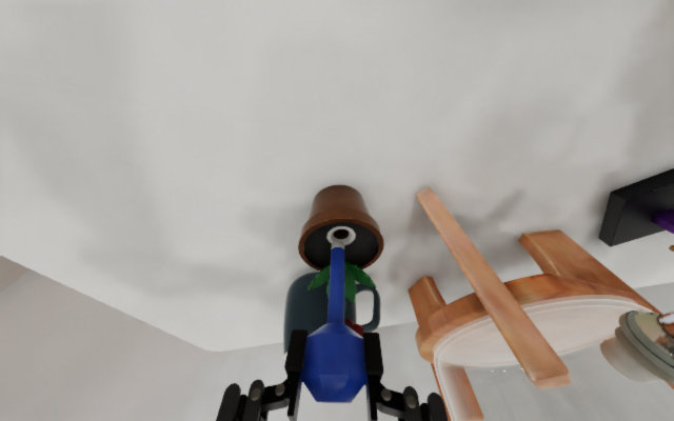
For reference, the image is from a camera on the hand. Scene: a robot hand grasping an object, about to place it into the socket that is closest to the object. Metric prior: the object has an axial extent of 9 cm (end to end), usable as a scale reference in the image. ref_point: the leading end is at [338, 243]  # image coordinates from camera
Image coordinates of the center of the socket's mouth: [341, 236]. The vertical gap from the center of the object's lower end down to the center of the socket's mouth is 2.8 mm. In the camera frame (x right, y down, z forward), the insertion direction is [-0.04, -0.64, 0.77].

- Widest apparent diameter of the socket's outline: 19 px
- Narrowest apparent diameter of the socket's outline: 13 px
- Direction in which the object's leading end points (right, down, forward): [0.03, -0.70, 0.71]
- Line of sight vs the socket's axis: 47 degrees
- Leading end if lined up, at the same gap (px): [341, 239]
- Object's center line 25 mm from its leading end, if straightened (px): [339, 271]
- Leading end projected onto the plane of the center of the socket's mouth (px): [337, 240]
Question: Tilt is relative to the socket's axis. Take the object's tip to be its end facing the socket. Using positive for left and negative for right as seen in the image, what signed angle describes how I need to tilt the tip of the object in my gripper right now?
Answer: 4°
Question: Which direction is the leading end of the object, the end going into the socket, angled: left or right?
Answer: right
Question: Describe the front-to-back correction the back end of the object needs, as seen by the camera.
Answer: Leaning toward the camera
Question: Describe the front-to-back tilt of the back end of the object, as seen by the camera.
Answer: Leaning away from the camera
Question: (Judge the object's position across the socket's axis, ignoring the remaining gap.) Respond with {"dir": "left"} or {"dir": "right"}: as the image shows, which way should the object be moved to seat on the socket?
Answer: {"dir": "right"}
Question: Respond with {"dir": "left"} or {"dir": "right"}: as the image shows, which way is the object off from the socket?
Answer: {"dir": "left"}
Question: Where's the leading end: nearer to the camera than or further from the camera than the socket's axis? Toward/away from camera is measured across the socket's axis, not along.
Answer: Further
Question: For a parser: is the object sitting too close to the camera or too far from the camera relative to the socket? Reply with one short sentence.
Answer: It is too far from the camera.
